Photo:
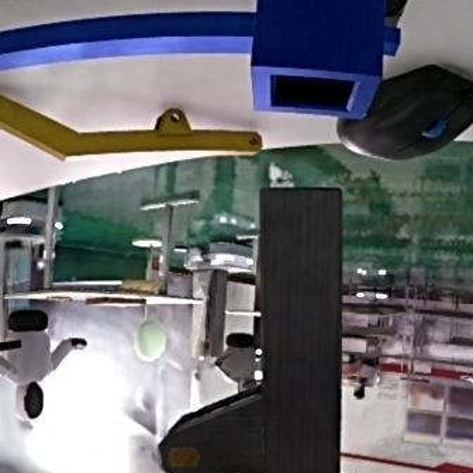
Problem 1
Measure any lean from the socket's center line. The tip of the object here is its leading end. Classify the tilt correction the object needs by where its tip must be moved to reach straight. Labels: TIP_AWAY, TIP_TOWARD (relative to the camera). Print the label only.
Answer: TIP_AWAY
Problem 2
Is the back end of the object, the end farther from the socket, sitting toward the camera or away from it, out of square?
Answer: Away from it
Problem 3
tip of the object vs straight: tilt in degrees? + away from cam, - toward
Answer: -3.4°
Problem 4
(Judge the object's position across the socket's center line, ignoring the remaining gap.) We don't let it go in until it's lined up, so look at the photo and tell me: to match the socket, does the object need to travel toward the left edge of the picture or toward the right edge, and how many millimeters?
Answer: Toward the right edge, 1.7 mm
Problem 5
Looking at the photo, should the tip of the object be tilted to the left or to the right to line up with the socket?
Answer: To the right.
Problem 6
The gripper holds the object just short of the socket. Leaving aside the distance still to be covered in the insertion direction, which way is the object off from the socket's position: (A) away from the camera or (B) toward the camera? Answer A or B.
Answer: B
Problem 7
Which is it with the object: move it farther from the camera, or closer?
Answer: Move it farther from the camera, 1.9 mm.
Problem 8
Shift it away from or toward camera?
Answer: Away
